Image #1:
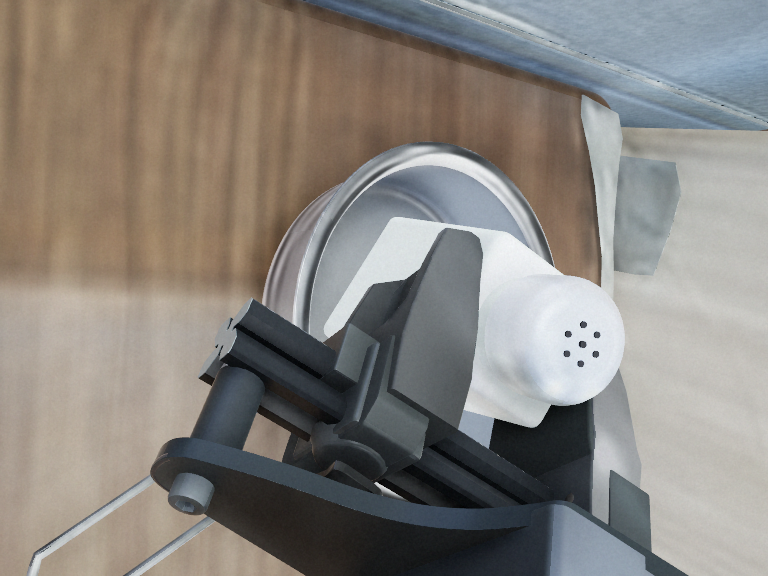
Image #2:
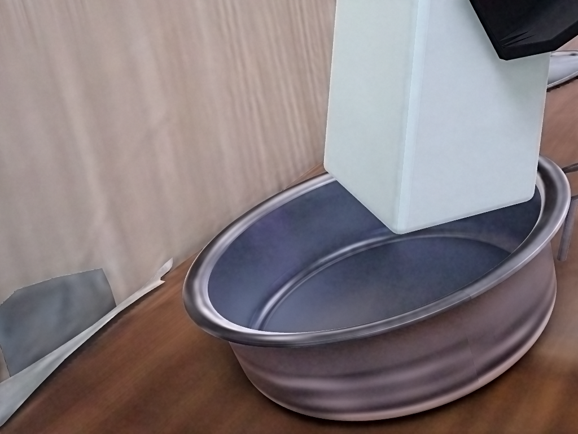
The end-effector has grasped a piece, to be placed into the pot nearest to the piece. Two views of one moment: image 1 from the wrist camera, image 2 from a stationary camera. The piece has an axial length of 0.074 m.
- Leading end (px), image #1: [409, 308]
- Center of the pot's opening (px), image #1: [447, 324]
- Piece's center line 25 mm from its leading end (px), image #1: [452, 317]
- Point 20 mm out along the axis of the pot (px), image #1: [501, 326]
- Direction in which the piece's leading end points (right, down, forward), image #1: [-0.35, -0.05, 0.93]
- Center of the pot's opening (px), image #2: [358, 219]
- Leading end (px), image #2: [421, 185]
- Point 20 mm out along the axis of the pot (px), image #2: [335, 151]
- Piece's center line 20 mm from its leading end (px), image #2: [429, 98]
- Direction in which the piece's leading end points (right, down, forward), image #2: [0.04, 0.86, 0.51]
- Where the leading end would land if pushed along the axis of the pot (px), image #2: [433, 228]
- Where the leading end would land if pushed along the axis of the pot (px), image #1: [380, 308]
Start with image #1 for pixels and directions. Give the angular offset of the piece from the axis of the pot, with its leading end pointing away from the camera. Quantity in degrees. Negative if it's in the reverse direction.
19
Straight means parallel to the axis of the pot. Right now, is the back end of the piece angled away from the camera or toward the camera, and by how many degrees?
Toward the camera, 19 degrees
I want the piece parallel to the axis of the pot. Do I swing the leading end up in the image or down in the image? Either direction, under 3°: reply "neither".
Down
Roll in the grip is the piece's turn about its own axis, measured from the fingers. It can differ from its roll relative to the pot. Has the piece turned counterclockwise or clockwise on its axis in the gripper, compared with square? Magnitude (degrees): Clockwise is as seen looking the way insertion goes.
0°
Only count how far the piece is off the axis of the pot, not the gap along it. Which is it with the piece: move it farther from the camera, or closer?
Move it farther from the camera, 24 mm.
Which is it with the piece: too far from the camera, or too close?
Too close to the camera, 24 mm.
